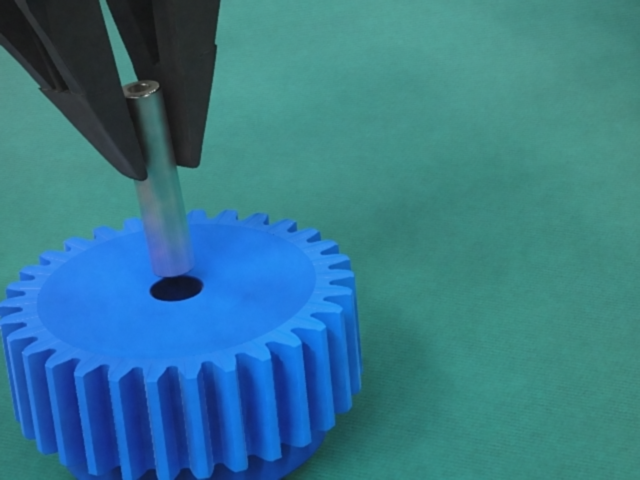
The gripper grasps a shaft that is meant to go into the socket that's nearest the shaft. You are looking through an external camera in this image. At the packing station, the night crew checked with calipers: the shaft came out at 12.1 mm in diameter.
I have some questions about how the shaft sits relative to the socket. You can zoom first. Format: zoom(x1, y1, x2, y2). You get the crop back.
zoom(10, 130, 250, 370)
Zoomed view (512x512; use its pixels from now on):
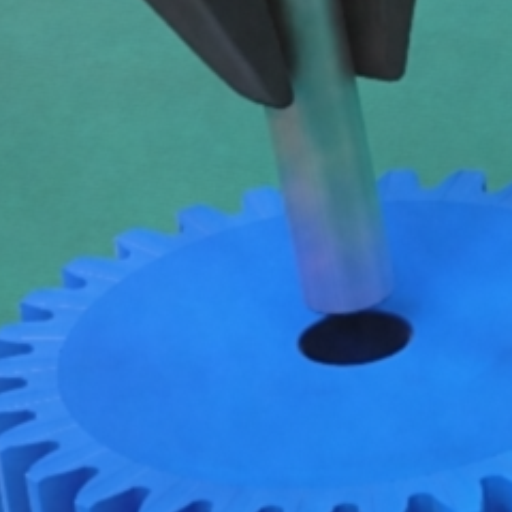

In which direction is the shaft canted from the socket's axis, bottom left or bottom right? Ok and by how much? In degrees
Right, 3.8°

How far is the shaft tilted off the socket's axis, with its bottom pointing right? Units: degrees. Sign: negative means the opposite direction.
+3.8

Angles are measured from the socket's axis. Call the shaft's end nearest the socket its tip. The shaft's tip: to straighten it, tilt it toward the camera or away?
Away, by 3.1°.

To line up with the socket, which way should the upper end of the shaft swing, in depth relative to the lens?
Toward the lens

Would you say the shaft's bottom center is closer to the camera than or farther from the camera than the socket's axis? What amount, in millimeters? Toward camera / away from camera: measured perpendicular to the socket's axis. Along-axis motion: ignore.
Farther, 4.1 mm

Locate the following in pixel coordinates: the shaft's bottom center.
[350, 295]

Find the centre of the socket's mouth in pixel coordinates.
[355, 337]

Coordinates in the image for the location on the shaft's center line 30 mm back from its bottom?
[307, 82]

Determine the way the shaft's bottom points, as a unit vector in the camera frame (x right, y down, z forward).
[0.15, 0.90, 0.41]

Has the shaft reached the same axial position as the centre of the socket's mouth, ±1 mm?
No

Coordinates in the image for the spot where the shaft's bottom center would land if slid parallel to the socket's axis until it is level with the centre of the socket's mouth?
[353, 322]

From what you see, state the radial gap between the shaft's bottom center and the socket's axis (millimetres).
4.1 mm
